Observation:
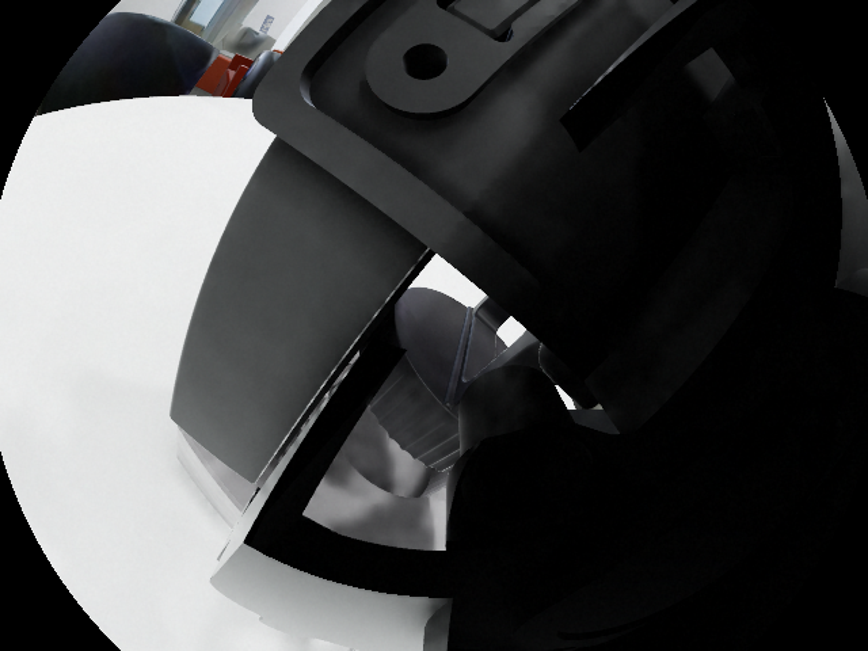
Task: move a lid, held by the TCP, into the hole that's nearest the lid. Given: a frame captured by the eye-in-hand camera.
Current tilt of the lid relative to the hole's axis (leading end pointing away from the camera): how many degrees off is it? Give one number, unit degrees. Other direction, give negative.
0

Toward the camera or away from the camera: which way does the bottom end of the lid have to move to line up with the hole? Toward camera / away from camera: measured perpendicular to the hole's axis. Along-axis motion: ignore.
away

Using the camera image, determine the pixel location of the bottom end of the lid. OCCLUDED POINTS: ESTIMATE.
(435, 392)

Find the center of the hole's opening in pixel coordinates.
(399, 423)

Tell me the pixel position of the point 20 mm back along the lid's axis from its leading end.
(472, 361)

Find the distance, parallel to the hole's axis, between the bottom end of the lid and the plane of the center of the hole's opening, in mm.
34.8 mm

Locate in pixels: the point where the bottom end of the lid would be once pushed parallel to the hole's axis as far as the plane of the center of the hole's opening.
(386, 432)

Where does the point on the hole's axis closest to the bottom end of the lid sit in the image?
(447, 383)
